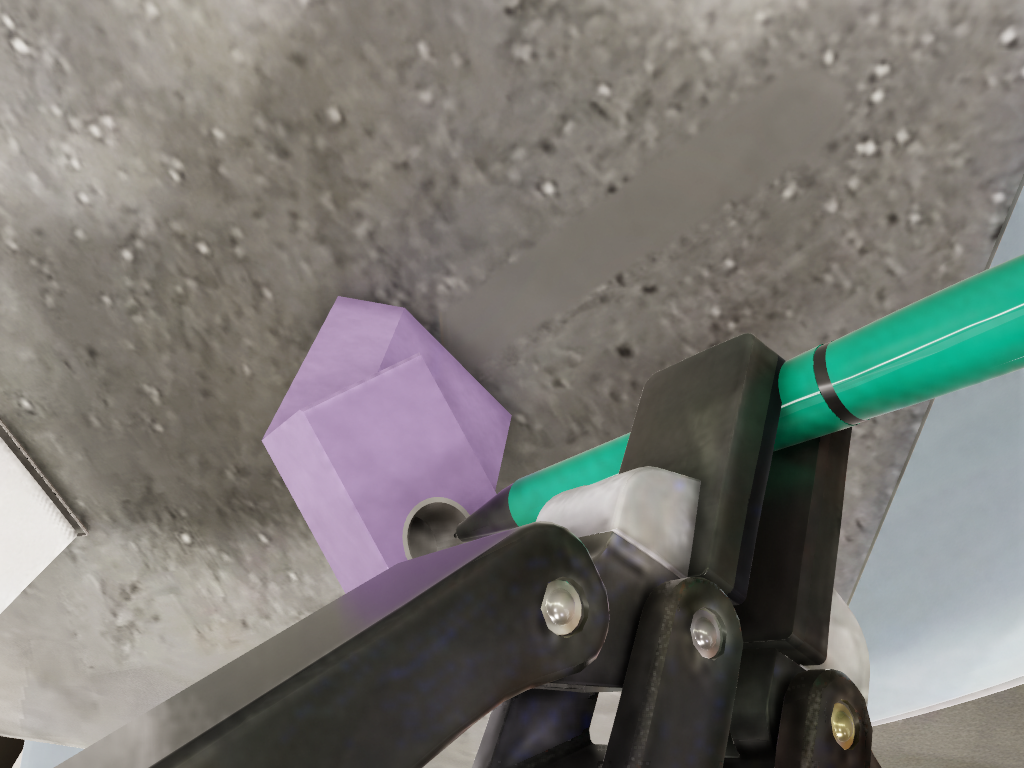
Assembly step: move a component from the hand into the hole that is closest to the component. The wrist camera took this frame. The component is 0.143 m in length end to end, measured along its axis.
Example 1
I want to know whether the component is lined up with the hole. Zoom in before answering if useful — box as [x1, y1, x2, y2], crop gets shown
[360, 420, 590, 650]
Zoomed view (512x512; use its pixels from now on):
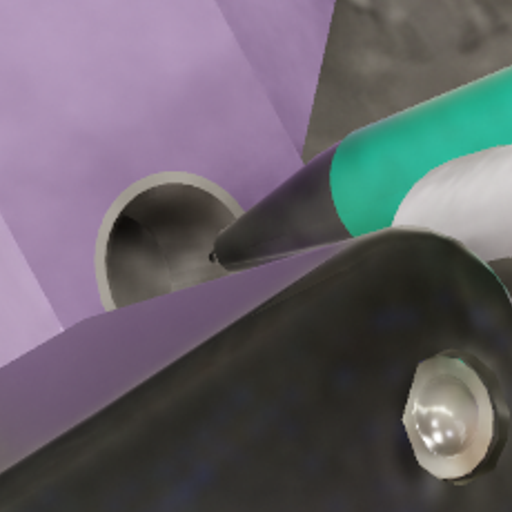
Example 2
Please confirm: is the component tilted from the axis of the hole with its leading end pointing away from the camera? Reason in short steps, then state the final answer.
Leading end at [213, 257]
20 mm back along its center line: [349, 203]
If it were straight, that would be at [321, 227]
The difference has a component of 35.4 px away from the camera
At about 10.24 px/mm, that's 35.4 / 10.24 = 3.5 mm
Its tail end leans asin(3.5 / 20) = 10° that way, so its leading end points towards the camera
Answer: No
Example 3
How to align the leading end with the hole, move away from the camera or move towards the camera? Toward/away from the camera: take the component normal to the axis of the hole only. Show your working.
Leading end at [213, 257], hole at [178, 264]
Gap along the axis ≈ 1.7 mm
Pushed straight in, it lands at [205, 260]
Its miss has a component of 27.2 px away from the camera
Scale that way ≈ 9.79 px/mm
Offset = 27.2 / 9.79 = 2.8 mm
Answer: Towards
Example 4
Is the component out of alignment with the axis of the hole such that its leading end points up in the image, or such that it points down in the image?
Down
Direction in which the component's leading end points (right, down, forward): [-0.62, 0.35, 0.70]
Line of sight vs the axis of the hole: 27°
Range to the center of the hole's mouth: 17.8 cm
